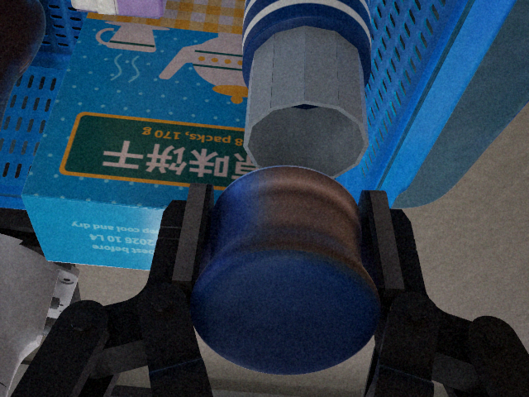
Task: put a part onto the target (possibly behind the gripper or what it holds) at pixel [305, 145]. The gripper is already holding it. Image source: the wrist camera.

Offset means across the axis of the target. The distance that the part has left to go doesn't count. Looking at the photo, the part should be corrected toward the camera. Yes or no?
Yes

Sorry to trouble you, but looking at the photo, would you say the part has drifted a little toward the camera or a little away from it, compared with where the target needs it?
away

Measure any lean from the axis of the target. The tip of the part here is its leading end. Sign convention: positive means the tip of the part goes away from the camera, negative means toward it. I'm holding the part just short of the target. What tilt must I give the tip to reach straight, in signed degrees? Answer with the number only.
-18

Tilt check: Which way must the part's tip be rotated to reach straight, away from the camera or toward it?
The tip must be rotated 18° toward the camera.

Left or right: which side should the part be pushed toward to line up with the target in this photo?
right

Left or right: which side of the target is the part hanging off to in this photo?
left
